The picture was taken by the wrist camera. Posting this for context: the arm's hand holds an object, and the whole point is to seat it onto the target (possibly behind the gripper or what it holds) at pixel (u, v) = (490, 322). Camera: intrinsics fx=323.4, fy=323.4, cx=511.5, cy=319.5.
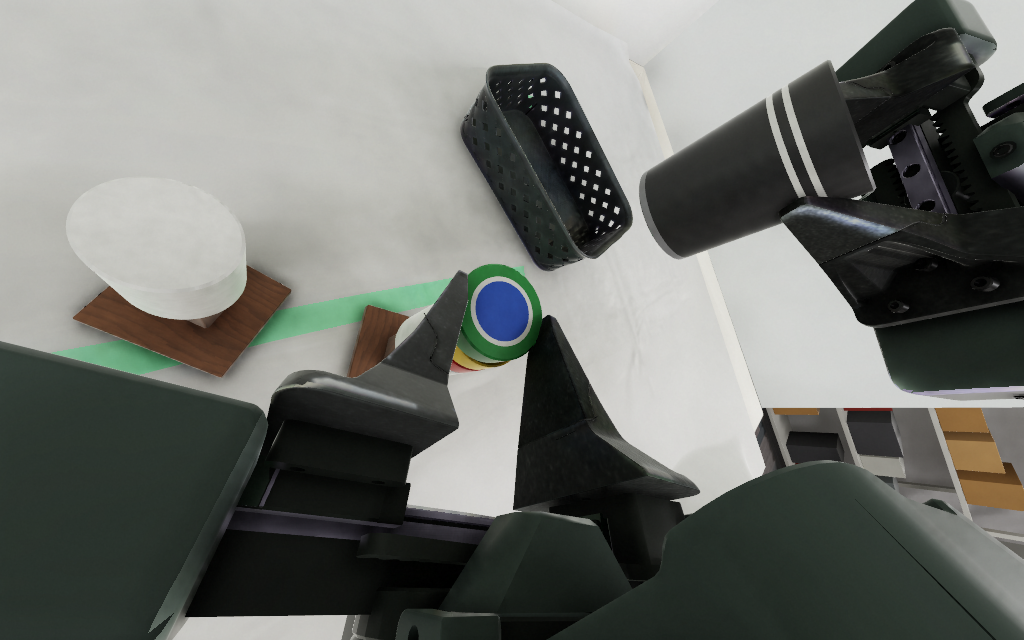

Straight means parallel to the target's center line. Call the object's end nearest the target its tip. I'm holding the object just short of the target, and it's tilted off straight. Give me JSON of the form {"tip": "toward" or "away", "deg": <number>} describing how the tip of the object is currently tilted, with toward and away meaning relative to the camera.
{"tip": "away", "deg": 7}
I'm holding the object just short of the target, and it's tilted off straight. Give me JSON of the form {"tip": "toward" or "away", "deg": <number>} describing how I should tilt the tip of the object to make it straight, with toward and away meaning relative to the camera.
{"tip": "toward", "deg": 7}
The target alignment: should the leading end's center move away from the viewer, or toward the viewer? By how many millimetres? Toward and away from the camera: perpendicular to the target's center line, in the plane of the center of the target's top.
away, 2.1 mm
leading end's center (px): [488, 316]
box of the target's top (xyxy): [450, 279, 524, 367]
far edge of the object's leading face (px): [523, 303]
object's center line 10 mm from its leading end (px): [499, 312]
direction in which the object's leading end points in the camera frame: [-0.52, 0.18, 0.84]
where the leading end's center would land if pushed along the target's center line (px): [485, 318]
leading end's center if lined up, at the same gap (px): [494, 320]
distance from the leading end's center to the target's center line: 3.3 mm
